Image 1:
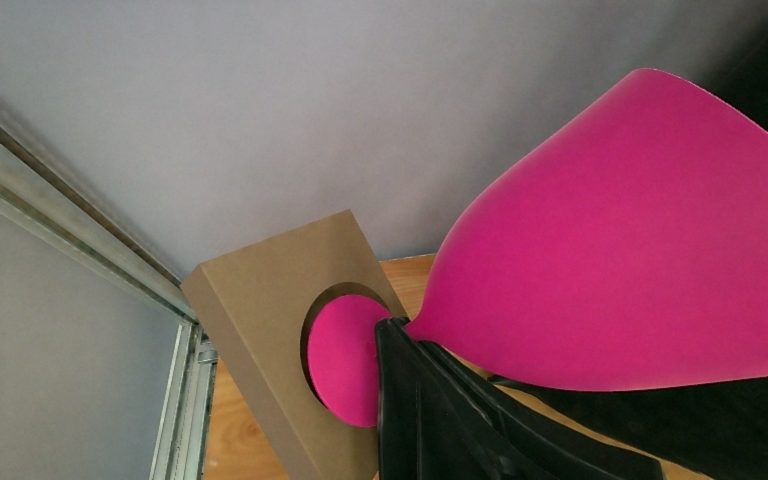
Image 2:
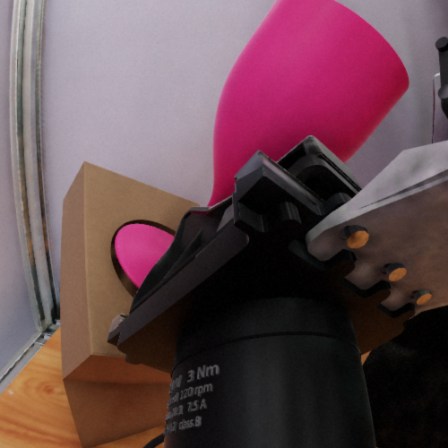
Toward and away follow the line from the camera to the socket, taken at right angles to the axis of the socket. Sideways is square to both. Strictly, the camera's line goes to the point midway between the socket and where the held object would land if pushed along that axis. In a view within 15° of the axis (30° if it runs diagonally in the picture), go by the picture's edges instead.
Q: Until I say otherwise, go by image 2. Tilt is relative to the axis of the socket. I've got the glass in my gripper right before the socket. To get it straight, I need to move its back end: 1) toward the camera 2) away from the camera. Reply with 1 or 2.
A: 1
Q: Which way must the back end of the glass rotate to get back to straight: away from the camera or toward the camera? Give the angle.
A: Toward the camera, 9°
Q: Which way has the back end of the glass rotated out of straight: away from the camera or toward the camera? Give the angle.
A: Away from the camera, 9°
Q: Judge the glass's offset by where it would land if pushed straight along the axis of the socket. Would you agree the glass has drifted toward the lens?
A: Yes
